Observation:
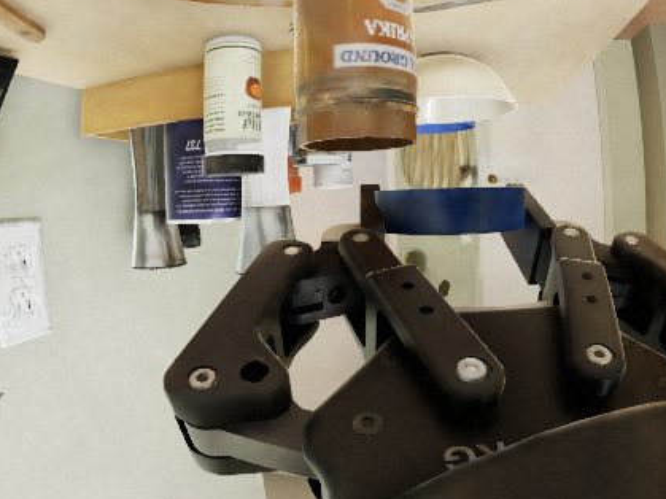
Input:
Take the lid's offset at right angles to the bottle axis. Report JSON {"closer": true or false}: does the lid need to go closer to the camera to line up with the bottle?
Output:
{"closer": false}

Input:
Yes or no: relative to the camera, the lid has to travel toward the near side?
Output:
No

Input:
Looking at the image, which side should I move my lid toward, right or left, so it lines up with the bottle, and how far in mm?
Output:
Left, 32 mm
